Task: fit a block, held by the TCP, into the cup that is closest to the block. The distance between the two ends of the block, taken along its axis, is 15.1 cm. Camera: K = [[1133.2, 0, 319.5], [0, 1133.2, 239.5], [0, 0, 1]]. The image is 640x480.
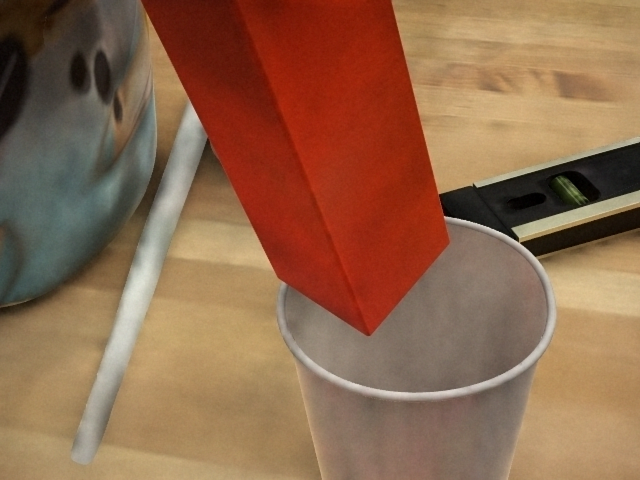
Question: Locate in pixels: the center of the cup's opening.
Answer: (415, 297)

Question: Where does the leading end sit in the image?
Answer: (363, 260)

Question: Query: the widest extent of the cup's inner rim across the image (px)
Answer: 264 px

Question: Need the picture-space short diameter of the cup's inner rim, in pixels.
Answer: 173 px

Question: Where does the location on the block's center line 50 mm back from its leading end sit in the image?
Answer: (323, 153)

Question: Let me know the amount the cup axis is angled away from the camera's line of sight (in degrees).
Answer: 48.7 degrees

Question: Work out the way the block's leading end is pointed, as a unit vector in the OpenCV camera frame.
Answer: [0.23, 0.55, 0.81]

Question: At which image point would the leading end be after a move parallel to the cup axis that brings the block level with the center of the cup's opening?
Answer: (364, 282)

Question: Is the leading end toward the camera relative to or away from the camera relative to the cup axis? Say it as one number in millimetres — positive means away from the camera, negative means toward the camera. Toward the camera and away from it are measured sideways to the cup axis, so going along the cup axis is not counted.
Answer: 6.4

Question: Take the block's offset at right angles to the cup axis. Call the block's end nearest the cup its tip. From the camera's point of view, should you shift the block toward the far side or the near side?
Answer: The near side

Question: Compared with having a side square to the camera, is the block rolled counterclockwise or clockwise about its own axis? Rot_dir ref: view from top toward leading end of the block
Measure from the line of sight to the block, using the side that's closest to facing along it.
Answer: counterclockwise

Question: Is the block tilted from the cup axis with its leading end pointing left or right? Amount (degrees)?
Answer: right, 9.8 degrees

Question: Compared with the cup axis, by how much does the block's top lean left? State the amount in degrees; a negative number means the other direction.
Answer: 9.8

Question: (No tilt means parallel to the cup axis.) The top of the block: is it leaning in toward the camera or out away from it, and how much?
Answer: In toward the camera, 17.8 degrees

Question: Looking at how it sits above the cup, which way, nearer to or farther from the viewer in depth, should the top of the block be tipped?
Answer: Away from the viewer
